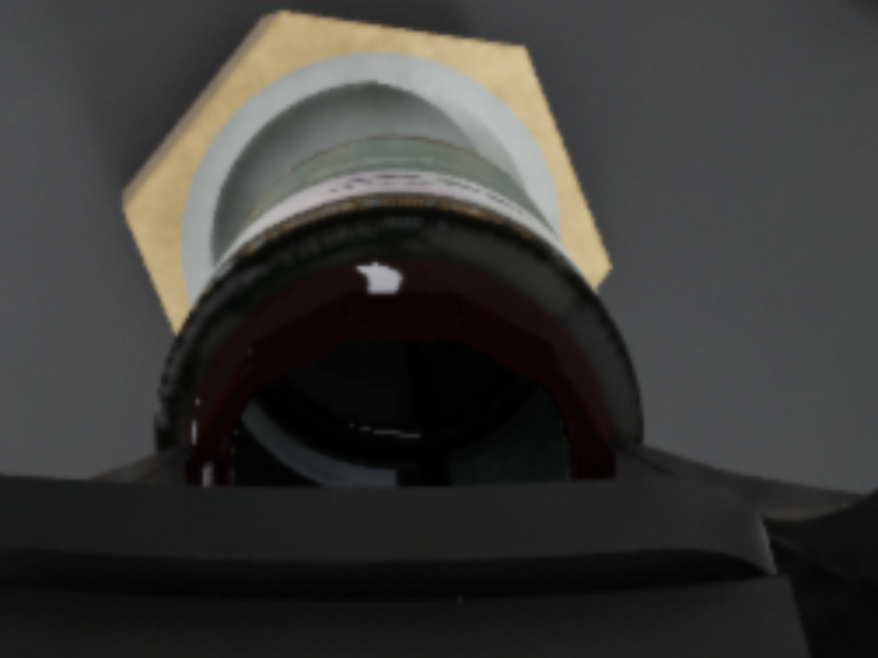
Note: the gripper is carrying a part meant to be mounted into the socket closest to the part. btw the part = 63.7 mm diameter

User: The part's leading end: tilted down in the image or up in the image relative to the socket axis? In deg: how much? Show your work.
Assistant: Leading end at [395, 295]
50 mm back along its center line: [397, 367]
If it were straight, that would be at [460, 347]
The difference has a component of 18.9 px down in the image
At about 6.18 px/mm, that's 18.9 / 6.18 = 3.1 mm
Its rear end leans asin(3.1 / 50) = 4° that way, so its leading end points up in the image
Answer: up, 4°
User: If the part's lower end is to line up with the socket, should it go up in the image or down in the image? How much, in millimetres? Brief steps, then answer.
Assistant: Leading end at [395, 295], socket at [376, 244]
Gap along the axis ≈ 23.9 mm
Pushed straight in, it lands at [371, 276]
Its miss has a component of 31.7 px down in the image
Scale that way ≈ 4.7 px/mm
Offset = 31.7 / 4.7 = 6.7 mm
Answer: up, 6.7 mm
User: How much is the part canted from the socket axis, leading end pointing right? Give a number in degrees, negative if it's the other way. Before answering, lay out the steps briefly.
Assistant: Leading end at [395, 295]
50 mm back along its center line: [397, 367]
If it were straight, that would be at [460, 347]
The difference has a component of 61.4 px left
At about 6.34 px/mm, that's 61.4 / 6.34 = 9.7 mm
Its rear end leans asin(9.7 / 50) = 11° that way, so its leading end points right
Answer: 11
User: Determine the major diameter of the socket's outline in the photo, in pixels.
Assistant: 326 px
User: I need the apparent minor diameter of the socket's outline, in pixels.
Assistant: 317 px
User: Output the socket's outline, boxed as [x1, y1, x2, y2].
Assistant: [212, 82, 533, 402]
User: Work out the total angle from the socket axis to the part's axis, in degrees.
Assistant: 12°
